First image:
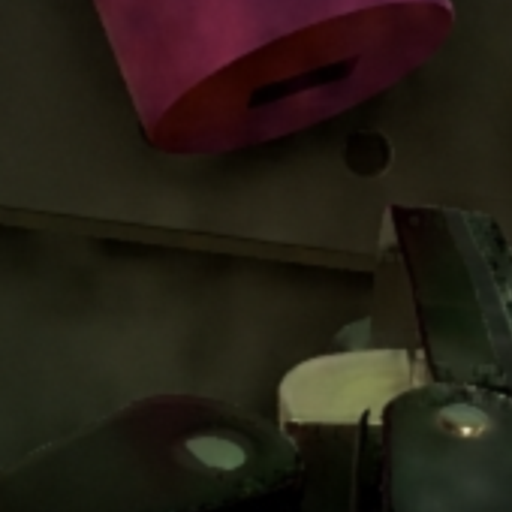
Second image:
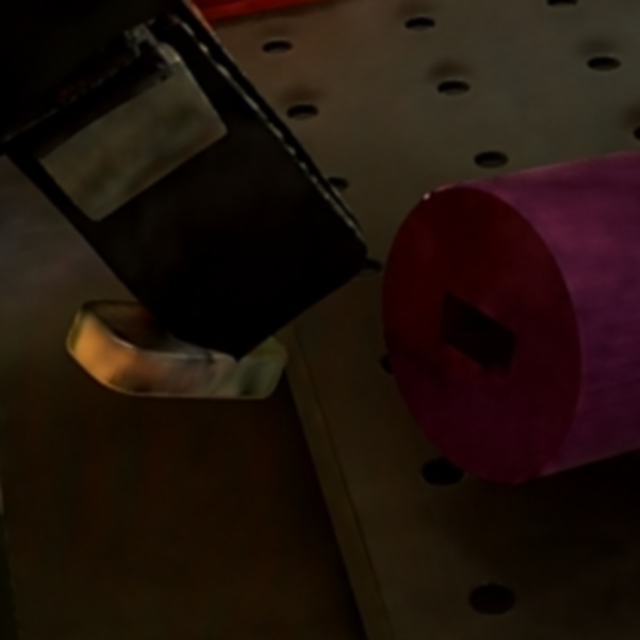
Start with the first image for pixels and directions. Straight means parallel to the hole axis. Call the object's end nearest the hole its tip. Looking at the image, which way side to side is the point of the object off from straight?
Left

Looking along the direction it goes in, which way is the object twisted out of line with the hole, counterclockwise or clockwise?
It's twisted 7° clockwise out of line.

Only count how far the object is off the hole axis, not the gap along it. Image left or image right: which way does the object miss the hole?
Image left

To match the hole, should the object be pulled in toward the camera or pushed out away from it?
Pushed out

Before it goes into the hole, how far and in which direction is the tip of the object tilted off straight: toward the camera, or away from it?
14° away from the camera
